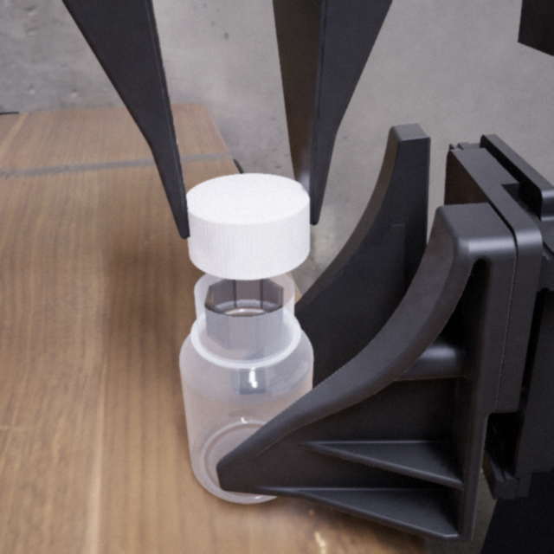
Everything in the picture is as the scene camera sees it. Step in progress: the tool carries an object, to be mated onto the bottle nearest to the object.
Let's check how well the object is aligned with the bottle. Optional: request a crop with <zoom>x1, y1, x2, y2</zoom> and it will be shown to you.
<zoom>180, 140, 400, 360</zoom>
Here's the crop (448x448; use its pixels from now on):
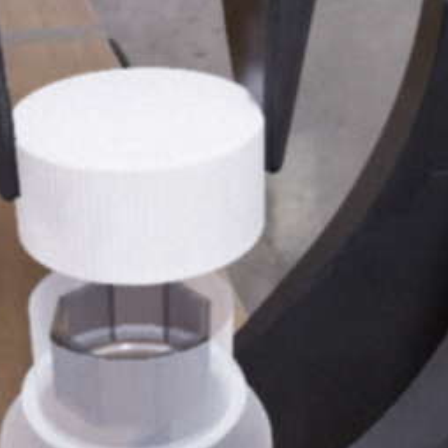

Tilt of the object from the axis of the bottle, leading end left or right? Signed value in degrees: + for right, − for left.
1.1

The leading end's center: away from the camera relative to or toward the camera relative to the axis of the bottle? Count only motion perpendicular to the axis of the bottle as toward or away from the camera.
away
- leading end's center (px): x=141, y=222
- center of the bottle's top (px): x=131, y=315
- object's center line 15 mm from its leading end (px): x=136, y=130
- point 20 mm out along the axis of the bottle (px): x=127, y=201
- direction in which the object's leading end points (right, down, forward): [0.02, 0.86, 0.52]
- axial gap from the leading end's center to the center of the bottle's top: 15 mm
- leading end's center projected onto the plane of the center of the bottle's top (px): x=144, y=306
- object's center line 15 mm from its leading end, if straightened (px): x=138, y=130
